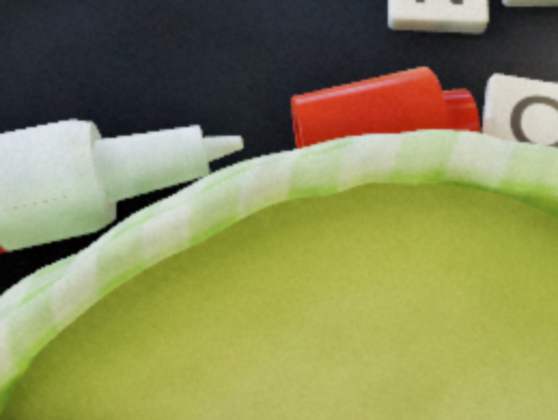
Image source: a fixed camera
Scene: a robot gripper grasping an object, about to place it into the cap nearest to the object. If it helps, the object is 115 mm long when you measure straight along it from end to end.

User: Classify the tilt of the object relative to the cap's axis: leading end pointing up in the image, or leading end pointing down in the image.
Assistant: up
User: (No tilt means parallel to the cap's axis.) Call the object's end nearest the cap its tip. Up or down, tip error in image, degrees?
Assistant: Up 2°
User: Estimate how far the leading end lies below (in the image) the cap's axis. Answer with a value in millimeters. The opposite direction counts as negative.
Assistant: -2.2
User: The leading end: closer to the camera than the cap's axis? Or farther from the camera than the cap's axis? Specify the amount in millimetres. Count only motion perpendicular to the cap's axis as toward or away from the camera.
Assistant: Unclear from this view: probably between 8.0 mm closer and 12.0 mm farther. I'd look again from closer, or from another side.
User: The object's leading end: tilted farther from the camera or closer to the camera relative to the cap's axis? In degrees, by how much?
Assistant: farther, 4°
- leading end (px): [242, 141]
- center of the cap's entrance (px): [300, 146]
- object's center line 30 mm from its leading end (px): [53, 182]
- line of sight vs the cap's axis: 86°
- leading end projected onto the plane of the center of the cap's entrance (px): [297, 132]
